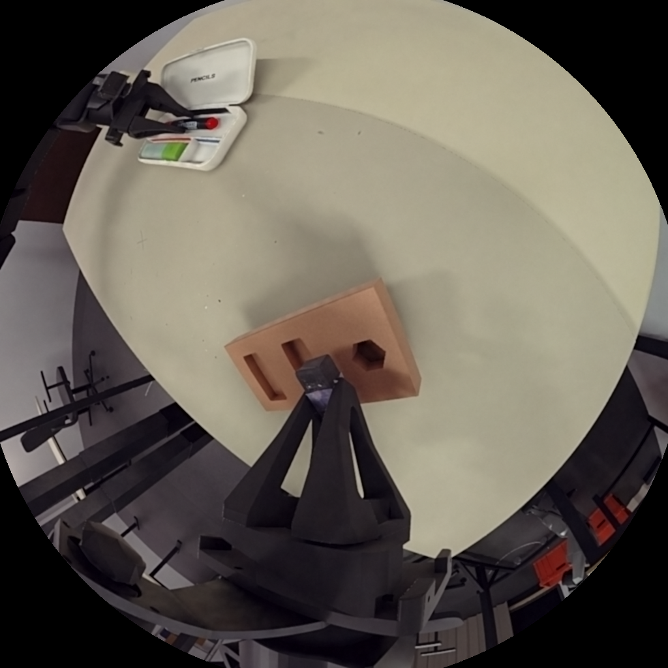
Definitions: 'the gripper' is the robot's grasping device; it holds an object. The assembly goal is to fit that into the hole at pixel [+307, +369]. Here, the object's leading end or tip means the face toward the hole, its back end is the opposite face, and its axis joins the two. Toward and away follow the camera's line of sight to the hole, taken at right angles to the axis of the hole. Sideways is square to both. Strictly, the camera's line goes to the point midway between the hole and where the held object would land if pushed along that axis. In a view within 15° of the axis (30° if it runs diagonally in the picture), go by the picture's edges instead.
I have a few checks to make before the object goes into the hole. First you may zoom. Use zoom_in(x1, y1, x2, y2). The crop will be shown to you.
zoom_in(220, 240, 450, 470)
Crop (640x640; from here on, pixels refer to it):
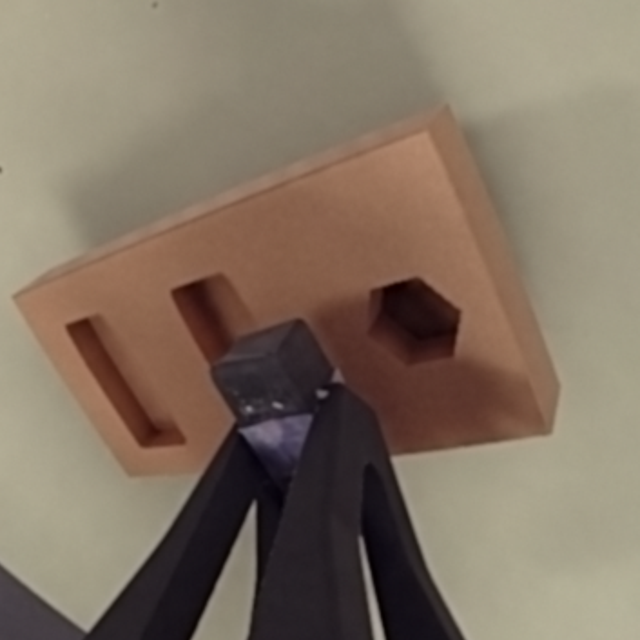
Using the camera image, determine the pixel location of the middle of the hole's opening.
(243, 360)
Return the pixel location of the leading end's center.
(320, 407)
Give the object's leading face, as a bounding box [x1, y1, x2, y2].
[243, 316, 396, 485]
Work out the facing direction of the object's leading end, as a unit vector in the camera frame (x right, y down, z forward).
[0.30, -0.43, 0.85]
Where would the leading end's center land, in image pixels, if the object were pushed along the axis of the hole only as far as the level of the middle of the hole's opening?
(347, 365)
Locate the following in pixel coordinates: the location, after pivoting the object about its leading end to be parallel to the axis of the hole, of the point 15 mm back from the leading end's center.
(288, 457)
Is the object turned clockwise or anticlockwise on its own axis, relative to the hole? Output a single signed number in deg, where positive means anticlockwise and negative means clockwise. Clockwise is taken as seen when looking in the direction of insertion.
0
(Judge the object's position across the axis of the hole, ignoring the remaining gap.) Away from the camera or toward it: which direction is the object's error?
Toward the camera.
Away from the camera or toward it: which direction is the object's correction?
Away from the camera.
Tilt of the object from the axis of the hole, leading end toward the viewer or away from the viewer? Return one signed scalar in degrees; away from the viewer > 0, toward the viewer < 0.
4
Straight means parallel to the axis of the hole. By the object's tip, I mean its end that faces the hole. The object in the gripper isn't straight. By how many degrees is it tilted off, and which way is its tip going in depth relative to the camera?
4°, tip away from the camera
